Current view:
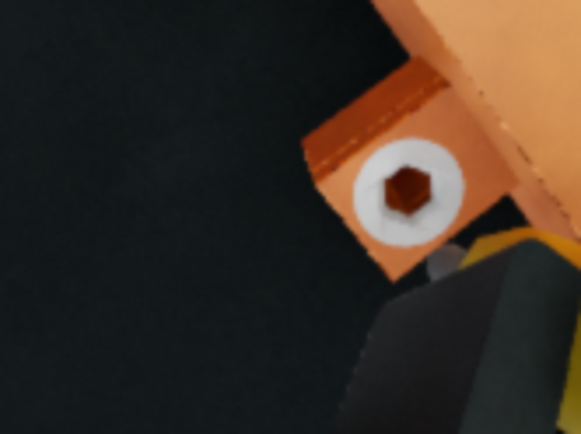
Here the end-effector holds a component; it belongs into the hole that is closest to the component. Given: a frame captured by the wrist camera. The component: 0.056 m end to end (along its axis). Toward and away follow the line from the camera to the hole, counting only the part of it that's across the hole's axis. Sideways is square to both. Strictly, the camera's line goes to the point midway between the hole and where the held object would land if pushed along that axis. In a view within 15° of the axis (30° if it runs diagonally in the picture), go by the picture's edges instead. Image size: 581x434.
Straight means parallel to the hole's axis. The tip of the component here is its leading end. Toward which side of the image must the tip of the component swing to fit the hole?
Right

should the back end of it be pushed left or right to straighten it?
left

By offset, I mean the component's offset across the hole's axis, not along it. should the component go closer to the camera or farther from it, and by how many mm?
closer to the camera, 4.7 mm

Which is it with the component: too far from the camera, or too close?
Too far from the camera, 4.7 mm.

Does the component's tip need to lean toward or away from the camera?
It needs to lean toward the camera.
